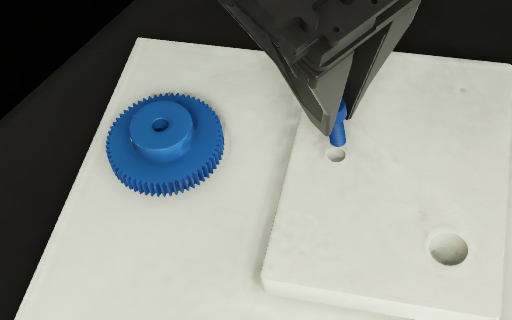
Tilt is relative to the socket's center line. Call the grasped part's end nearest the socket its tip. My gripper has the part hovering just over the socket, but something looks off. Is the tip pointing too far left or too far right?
Too far right.
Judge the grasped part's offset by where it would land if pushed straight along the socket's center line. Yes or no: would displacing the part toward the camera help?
Yes
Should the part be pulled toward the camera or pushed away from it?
pulled
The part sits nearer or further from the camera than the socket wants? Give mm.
Further, 3.9 mm.
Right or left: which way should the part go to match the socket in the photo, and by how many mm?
Left, 0.8 mm
